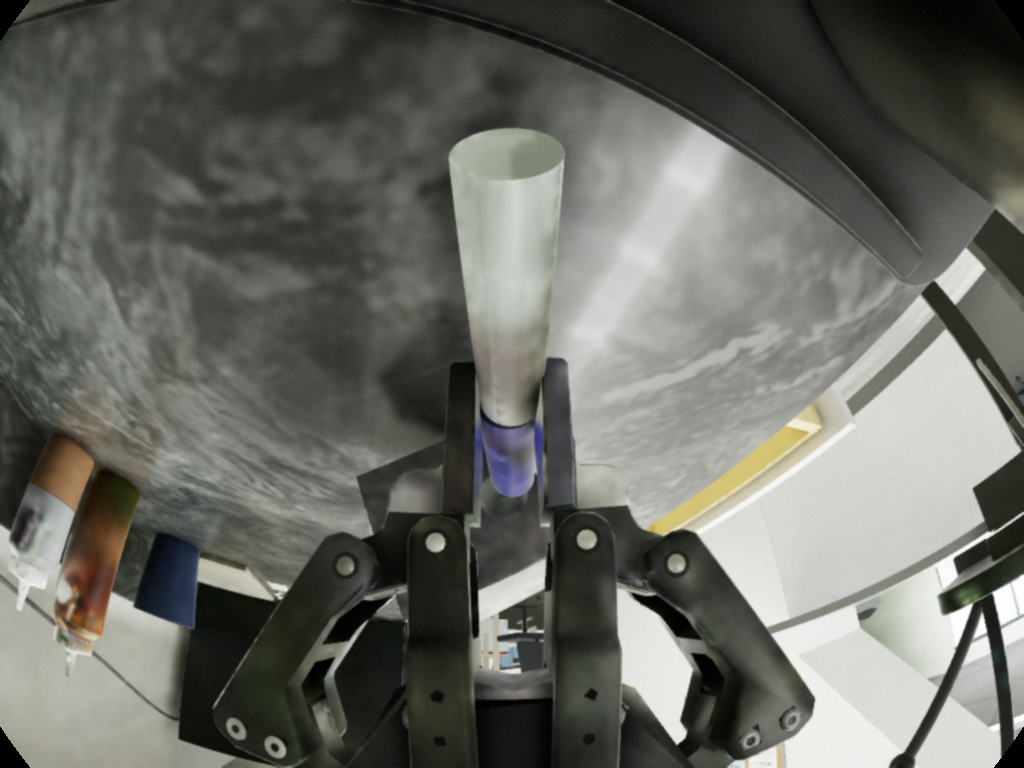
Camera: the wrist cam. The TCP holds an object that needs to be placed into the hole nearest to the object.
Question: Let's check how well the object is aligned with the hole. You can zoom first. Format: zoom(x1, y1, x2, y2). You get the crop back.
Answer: zoom(380, 300, 610, 530)
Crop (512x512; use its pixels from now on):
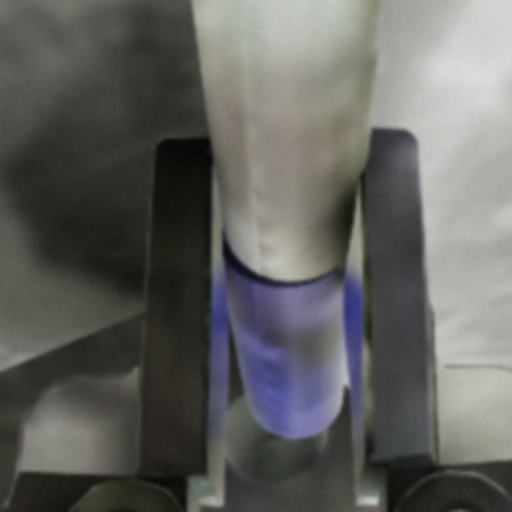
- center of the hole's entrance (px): [273, 433]
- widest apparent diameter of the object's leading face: 97 px
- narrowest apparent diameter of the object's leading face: 93 px
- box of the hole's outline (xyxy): [220, 386, 327, 482]
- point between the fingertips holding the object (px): [286, 180]
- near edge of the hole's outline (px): [281, 482]
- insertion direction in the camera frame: [0.06, 0.64, 0.76]
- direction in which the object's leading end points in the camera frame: [0.04, 0.52, 0.85]
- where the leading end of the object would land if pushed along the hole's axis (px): [299, 429]
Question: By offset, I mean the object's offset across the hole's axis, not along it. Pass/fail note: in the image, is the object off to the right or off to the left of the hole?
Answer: Off to the right
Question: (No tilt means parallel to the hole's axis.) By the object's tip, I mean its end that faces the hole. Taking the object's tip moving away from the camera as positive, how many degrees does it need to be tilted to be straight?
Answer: -9°
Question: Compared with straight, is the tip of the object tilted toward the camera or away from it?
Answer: The tip is tilted 9° away from the camera.
